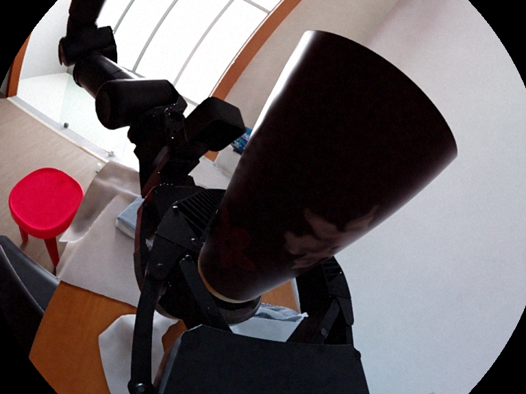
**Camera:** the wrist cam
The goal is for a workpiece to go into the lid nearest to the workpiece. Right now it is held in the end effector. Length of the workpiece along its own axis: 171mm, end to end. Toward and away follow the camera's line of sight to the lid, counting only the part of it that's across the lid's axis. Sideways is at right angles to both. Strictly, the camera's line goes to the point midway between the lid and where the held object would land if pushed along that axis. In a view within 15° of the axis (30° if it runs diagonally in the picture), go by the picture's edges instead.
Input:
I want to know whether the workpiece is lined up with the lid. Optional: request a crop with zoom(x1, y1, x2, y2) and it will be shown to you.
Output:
zoom(150, 80, 460, 390)
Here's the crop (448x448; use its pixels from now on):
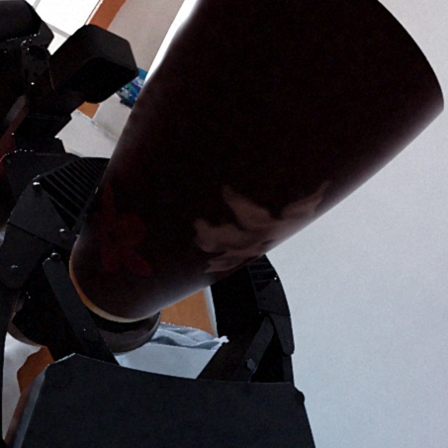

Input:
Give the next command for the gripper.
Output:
Swing the workpiece's tail end 13° away from the viewer, pivoting on its lower end. Then push it straight in.
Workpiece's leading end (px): (119, 273)
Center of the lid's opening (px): (110, 283)
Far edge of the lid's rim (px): (133, 258)
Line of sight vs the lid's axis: 42°
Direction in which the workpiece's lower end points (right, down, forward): [-0.47, 0.66, 0.59]
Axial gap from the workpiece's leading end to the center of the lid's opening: 13 mm
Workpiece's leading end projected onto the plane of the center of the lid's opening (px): (110, 283)
